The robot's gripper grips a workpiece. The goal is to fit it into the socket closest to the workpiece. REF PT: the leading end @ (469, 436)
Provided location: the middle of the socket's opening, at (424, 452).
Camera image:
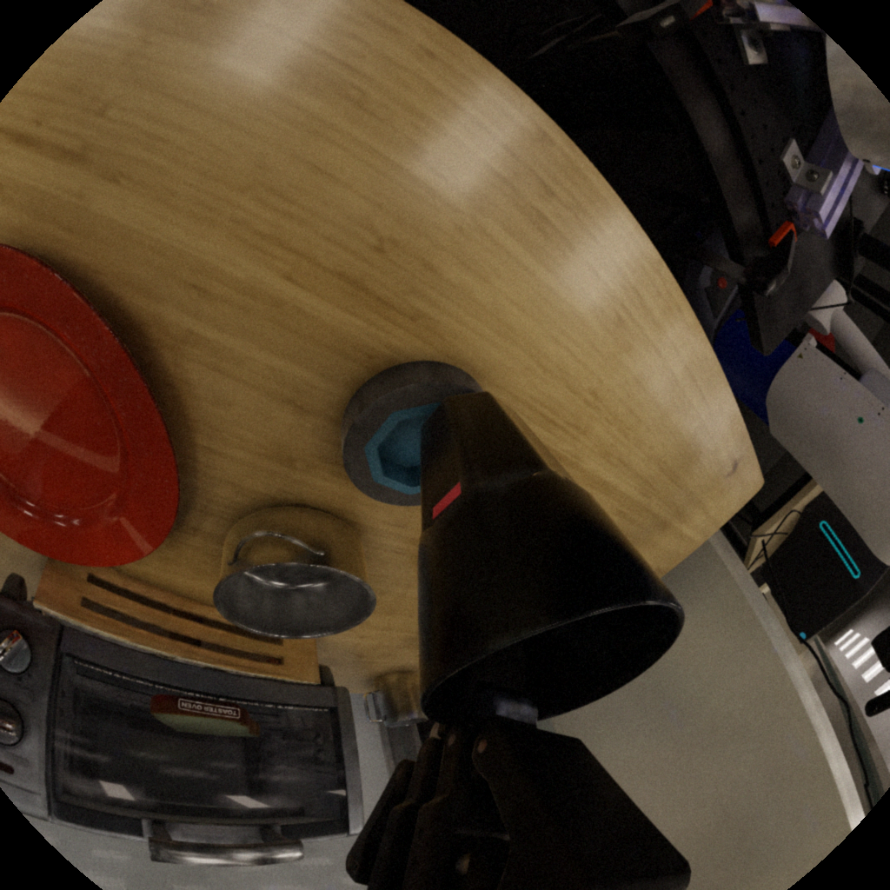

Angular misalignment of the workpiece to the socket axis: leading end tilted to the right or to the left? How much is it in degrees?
3 deg right

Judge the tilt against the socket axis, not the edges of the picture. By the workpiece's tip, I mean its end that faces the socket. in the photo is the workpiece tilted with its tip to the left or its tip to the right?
right

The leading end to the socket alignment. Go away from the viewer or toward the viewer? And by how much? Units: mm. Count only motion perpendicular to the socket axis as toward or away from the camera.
17.4 mm away

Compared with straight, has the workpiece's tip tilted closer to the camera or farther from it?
Farther from the camera.

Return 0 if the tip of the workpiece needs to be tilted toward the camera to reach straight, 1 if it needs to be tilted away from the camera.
0

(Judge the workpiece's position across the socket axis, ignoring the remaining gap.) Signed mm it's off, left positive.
-26.2 mm

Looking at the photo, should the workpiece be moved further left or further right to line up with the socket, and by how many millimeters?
Further left, 26.2 mm

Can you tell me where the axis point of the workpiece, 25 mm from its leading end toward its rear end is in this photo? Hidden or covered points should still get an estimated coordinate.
(480, 464)

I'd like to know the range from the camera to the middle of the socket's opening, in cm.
22.5 cm

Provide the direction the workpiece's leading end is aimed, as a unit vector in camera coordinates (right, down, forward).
[-0.15, -0.53, 0.84]

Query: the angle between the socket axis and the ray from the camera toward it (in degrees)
43

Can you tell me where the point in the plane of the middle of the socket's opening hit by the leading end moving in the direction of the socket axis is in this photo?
(459, 414)
